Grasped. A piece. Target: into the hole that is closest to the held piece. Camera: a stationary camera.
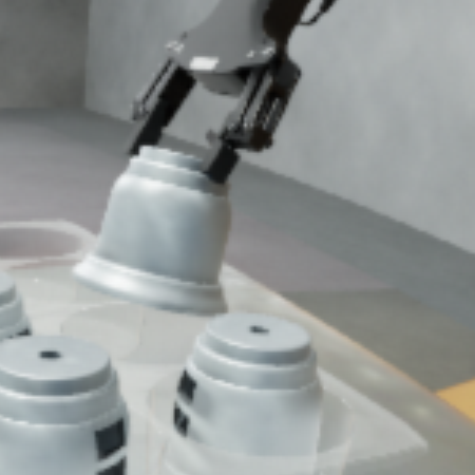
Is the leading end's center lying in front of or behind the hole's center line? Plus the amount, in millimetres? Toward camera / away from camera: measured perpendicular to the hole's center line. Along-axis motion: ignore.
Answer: Hard to tell from this view: probably between 10.0 mm in front and 12.0 mm behind. I'd look again from closer, or from another side.
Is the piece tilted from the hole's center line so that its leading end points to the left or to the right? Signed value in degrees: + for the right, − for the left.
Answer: -9
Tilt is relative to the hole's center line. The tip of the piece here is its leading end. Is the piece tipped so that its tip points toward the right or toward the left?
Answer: Its tip points toward the left.
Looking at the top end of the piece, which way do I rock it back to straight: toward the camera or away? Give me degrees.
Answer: Toward the camera, 9°
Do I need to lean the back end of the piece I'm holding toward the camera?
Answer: Yes.
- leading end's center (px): (149, 294)
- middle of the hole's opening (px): (148, 330)
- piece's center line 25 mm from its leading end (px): (160, 252)
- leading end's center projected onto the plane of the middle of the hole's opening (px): (146, 325)
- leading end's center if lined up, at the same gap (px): (151, 299)
